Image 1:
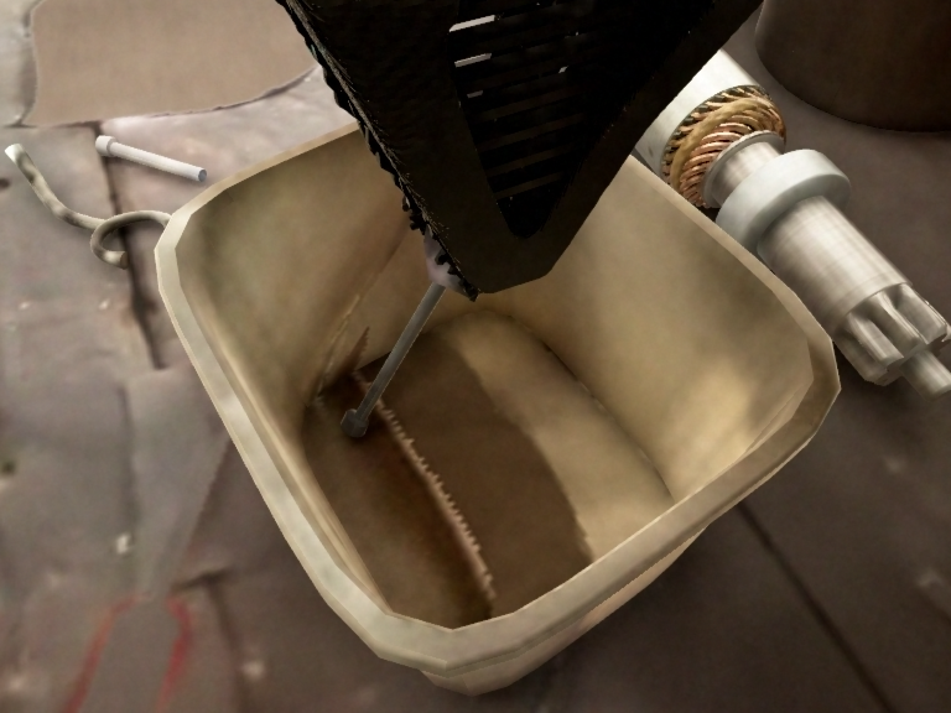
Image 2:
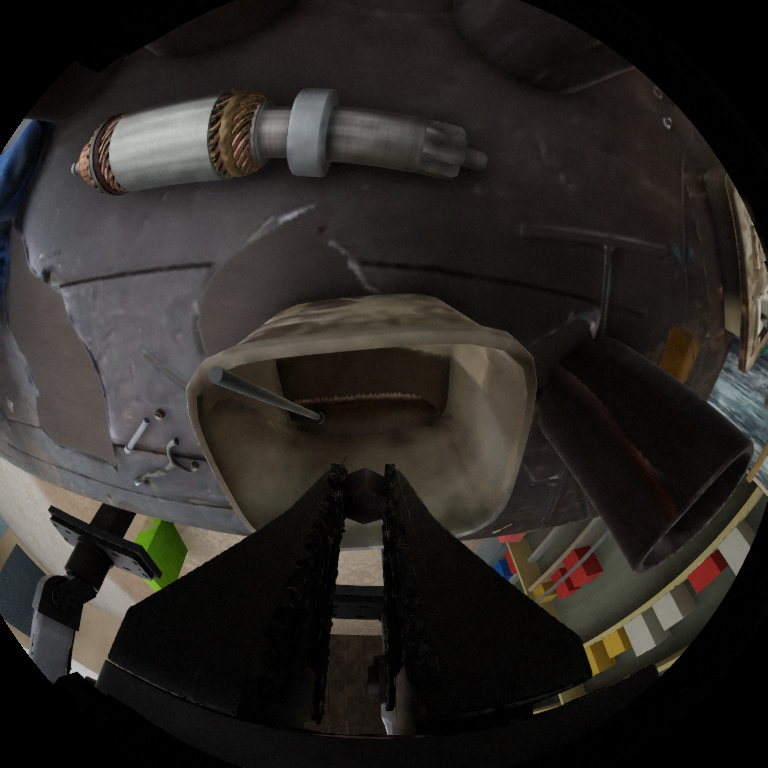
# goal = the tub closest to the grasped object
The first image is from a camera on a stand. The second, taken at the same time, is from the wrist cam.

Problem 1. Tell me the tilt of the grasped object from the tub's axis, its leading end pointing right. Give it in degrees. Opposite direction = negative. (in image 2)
3.9
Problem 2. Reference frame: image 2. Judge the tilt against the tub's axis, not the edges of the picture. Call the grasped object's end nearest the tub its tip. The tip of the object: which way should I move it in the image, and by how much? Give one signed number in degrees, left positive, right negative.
3.9°
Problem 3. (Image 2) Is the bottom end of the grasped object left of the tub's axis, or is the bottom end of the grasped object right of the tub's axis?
Left
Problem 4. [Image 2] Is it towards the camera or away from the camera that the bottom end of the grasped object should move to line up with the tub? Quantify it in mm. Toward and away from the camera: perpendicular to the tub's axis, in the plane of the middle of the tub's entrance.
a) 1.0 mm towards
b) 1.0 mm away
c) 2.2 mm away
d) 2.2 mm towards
b
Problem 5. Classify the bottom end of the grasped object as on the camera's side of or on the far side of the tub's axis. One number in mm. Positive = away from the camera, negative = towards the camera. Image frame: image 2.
-1.0
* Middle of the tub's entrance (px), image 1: (470, 290)
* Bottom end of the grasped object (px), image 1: (472, 262)
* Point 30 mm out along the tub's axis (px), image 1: (464, 169)
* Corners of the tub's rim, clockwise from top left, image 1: (143, 223), (507, 69), (867, 371), (403, 699)
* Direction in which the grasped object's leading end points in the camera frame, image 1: [0.04, 0.62, 0.78]
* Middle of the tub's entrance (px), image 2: (367, 475)
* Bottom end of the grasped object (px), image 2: (365, 487)
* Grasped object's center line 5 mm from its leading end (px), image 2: (364, 498)
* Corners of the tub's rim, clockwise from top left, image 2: (179, 369), (537, 338), (492, 528), (263, 546)
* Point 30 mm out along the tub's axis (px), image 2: (370, 547)
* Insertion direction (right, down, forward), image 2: [-0.07, -0.48, 0.88]
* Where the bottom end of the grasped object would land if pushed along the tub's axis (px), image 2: (364, 473)
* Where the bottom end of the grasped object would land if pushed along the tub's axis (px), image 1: (473, 285)
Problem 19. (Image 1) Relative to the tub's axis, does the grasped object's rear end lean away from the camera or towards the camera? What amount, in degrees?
Away, 4.1°
